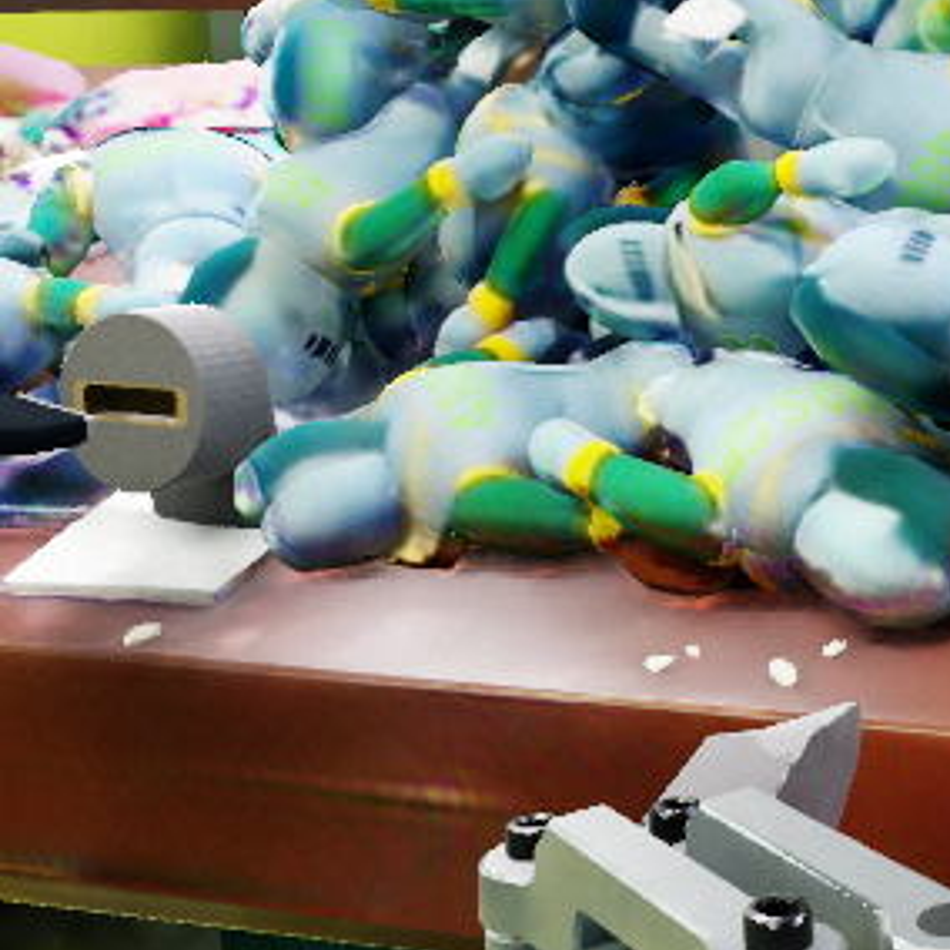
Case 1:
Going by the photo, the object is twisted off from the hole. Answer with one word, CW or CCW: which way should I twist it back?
CCW
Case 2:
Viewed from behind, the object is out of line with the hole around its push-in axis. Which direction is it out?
Clockwise
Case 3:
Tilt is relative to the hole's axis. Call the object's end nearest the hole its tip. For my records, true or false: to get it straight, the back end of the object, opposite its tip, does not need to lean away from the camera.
True
